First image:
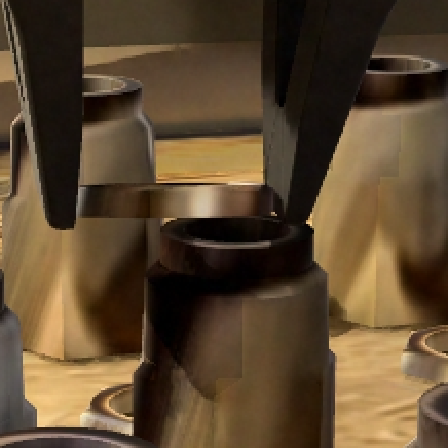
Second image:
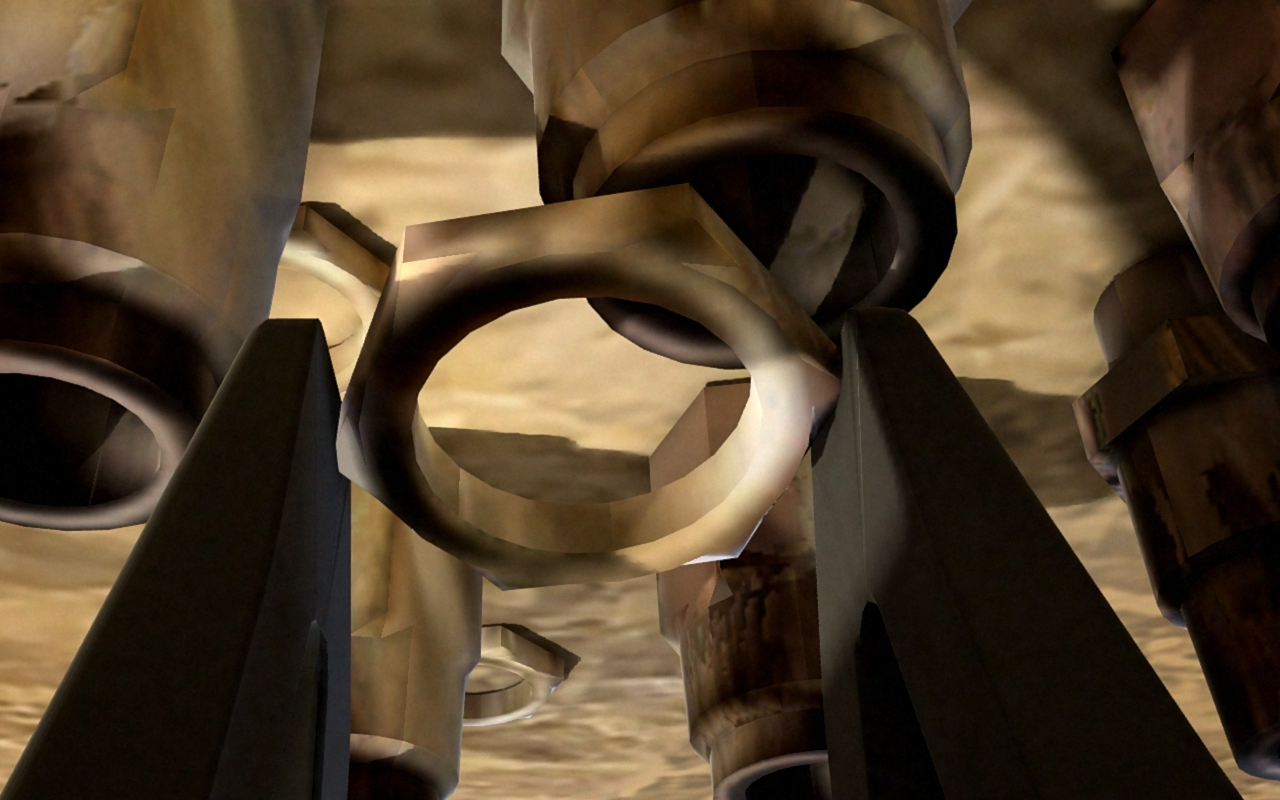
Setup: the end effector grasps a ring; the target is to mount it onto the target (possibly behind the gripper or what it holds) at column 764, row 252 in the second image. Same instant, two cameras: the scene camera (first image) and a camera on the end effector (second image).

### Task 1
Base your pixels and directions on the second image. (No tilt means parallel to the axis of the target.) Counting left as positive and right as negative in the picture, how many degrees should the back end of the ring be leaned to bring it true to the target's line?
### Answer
2°
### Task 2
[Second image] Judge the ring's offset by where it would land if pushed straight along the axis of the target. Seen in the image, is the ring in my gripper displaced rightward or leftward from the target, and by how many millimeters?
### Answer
Leftward, 10.6 mm
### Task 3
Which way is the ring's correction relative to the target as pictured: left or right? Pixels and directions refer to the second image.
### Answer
Right
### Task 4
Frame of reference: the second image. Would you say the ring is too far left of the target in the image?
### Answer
Yes
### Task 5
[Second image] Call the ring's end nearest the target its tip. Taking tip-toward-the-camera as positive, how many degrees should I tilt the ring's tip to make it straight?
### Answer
11 degrees
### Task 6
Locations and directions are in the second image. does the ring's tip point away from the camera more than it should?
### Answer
yes
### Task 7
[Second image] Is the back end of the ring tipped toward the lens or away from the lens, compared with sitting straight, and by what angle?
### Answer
Toward the lens, 11°
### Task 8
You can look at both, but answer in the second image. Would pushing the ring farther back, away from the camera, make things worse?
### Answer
Yes
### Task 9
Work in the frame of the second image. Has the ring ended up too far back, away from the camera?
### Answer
Yes
